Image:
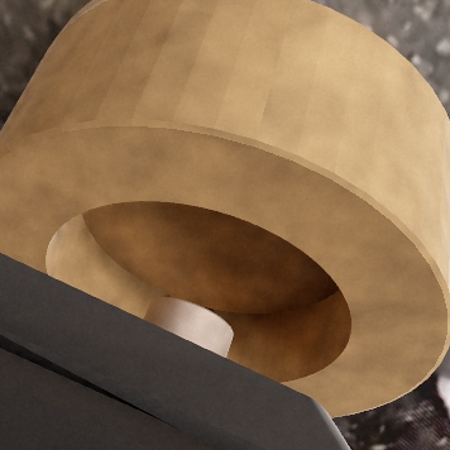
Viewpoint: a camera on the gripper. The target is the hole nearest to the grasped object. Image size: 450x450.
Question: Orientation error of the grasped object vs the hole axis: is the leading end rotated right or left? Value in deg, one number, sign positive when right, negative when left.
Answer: 5
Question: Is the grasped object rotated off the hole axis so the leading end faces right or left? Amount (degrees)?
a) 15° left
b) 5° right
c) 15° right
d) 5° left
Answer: b
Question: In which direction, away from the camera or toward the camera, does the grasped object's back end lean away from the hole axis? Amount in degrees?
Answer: away, 11°
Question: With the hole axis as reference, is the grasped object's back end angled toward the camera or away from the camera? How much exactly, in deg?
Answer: away, 11°
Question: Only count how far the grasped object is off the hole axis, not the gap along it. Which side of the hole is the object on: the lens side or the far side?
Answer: the lens side
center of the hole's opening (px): (193, 306)
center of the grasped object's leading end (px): (192, 318)
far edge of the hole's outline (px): (174, 372)
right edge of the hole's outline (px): (343, 350)
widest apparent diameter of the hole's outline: 315 px
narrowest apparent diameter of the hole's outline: 166 px
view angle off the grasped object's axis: 70°
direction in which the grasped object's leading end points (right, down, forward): [0.36, -0.83, 0.43]
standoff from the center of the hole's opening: 10.4 mm
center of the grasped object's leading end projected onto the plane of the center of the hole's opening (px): (203, 279)
